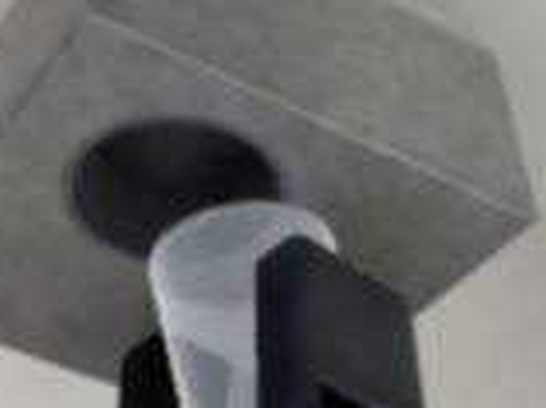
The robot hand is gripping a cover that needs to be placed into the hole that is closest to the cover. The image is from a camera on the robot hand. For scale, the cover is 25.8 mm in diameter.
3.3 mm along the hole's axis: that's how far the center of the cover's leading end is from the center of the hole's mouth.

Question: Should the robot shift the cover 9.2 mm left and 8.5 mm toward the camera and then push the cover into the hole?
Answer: Not yet. Swing the cover's rear end 7° left and 5° toward the camera, pivoting on its leading end. Then make that move, and slide it straight in.
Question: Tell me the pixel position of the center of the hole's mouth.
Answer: (175,195)
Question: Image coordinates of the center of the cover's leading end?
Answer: (241,256)
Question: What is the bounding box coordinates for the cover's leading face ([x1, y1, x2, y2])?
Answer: [148, 200, 334, 306]
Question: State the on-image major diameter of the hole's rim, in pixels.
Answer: 210 px
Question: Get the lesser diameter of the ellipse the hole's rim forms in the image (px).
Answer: 139 px
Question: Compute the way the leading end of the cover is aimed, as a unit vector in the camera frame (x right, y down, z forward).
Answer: [-0.09, -0.70, 0.71]
